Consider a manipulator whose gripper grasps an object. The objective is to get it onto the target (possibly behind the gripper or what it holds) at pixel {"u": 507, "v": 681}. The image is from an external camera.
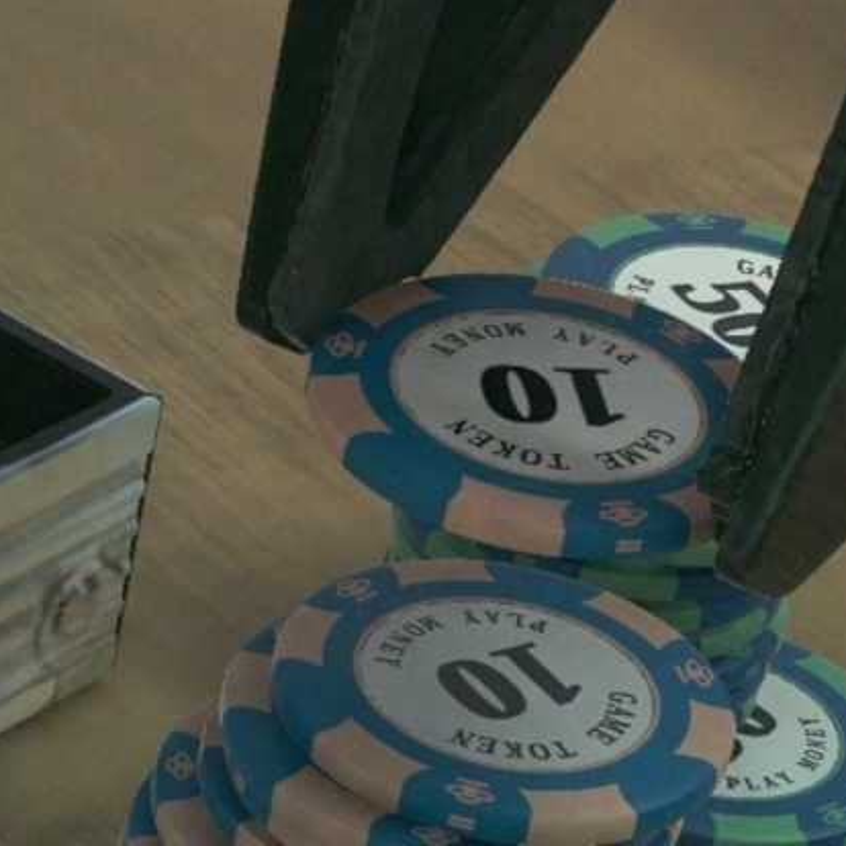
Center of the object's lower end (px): (542, 428)
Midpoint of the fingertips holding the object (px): (513, 439)
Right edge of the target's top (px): (738, 732)
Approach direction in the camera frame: [-0.20, 0.87, 0.46]
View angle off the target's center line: 58°
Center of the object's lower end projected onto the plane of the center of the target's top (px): (483, 698)
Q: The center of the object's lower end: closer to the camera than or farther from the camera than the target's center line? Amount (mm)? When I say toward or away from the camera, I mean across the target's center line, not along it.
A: Closer, 3 mm
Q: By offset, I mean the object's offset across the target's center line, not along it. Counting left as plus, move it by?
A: -2 mm
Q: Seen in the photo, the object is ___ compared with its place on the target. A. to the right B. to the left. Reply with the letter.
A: B
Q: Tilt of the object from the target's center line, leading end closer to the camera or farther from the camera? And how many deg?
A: Farther, 1°
